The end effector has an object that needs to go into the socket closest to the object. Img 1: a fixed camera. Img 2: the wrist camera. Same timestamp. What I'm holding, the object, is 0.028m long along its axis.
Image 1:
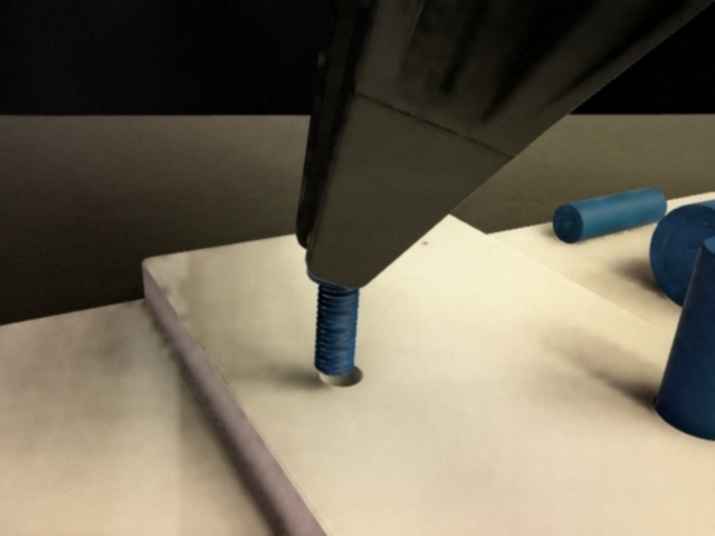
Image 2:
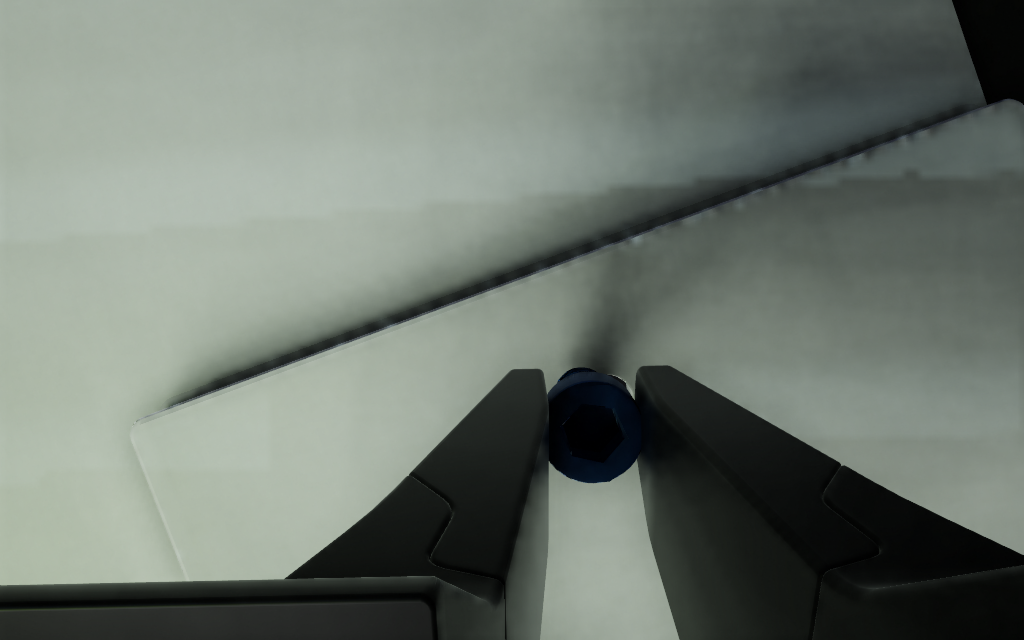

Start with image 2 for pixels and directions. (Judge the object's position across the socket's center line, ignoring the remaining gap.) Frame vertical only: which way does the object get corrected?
Toward the bottom

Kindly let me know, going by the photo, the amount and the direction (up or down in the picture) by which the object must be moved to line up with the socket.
Down, 2.2 mm

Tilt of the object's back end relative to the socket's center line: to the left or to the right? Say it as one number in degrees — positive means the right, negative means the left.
1

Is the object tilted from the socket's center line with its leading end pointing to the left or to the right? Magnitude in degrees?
Left, 1°

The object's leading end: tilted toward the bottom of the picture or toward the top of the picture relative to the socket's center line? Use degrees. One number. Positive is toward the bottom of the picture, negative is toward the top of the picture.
-1

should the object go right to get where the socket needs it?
yes
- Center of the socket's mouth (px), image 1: (341, 373)
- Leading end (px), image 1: (333, 366)
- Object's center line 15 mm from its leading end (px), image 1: (338, 300)
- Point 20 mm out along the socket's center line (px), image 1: (345, 289)
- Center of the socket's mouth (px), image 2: (605, 402)
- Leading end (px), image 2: (581, 393)
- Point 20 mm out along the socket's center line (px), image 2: (614, 426)
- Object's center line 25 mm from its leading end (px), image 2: (590, 427)
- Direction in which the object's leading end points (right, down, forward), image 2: [0.03, -0.09, 1.00]
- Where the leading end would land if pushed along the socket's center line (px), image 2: (580, 388)
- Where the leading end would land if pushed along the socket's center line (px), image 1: (333, 385)

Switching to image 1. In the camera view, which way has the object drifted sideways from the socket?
To the left
